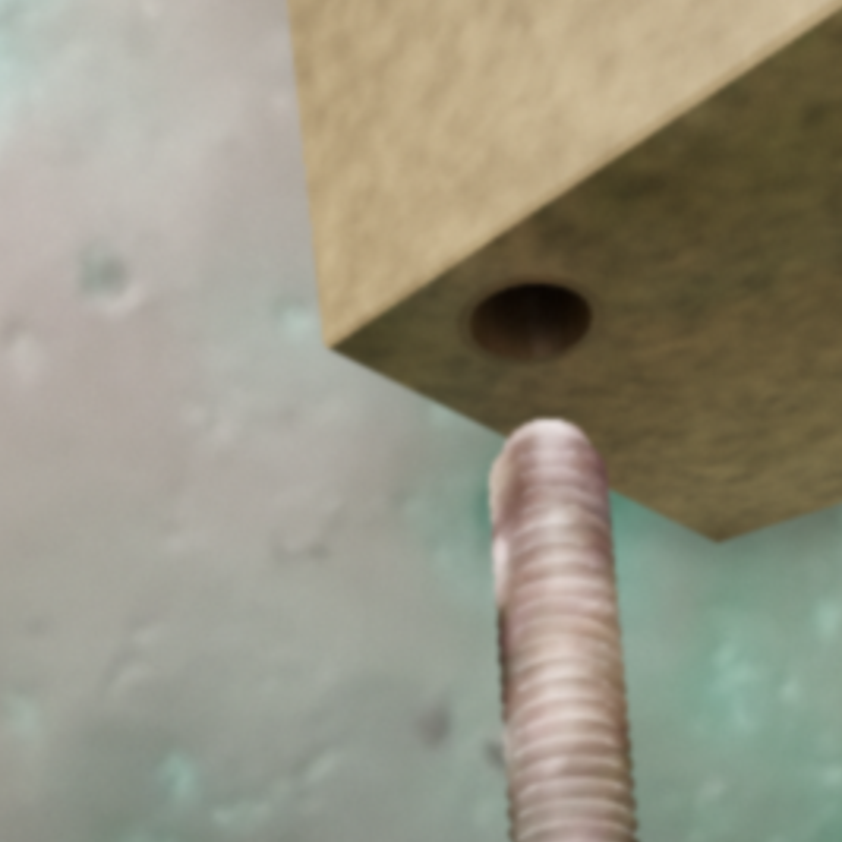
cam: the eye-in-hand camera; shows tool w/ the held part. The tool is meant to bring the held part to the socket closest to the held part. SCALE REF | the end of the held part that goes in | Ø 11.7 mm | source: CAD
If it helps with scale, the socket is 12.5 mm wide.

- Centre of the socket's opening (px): (530, 323)
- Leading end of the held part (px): (546, 456)
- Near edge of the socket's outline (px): (527, 283)
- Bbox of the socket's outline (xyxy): [468, 283, 592, 358]
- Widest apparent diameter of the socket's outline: 124 px
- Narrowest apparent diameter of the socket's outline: 75 px
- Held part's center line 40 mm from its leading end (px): (573, 832)
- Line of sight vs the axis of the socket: 61°
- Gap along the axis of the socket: 14.3 mm
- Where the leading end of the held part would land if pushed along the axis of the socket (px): (534, 301)

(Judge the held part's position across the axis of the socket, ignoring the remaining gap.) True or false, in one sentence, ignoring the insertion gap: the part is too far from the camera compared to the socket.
False, it is not too far from the camera.

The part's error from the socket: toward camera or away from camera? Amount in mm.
Toward camera, 3.5 mm.

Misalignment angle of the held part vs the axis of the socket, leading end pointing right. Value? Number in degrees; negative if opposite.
0

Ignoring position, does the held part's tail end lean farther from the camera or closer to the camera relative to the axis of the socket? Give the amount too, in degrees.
Closer, 20°

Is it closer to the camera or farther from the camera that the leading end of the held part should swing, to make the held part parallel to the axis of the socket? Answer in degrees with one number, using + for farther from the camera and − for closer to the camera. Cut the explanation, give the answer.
-20
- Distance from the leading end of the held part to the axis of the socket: 3.5 mm
